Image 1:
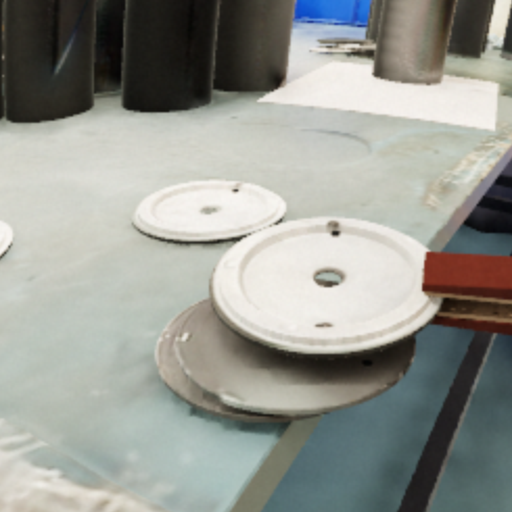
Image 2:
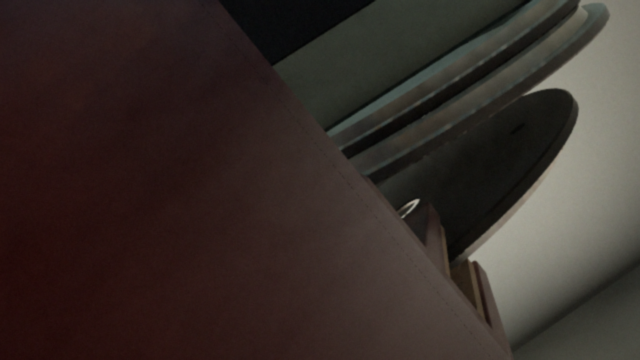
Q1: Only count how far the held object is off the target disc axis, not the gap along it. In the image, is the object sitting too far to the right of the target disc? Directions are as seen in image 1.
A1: Yes
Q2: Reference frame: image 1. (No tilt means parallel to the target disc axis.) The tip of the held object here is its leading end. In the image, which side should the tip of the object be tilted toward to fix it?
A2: Left
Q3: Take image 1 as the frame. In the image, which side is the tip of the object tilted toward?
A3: Right
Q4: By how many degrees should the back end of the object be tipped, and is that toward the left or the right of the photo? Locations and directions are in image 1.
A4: 2°, toward the right.
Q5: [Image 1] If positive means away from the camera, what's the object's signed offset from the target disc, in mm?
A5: +14.4 mm
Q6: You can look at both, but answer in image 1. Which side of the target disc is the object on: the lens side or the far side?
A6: the far side
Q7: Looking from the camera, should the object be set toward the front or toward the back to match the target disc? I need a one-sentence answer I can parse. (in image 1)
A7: It should be set toward the front.
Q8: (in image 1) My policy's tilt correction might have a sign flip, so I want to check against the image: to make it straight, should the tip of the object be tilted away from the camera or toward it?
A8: The tip should be tilted toward the camera.
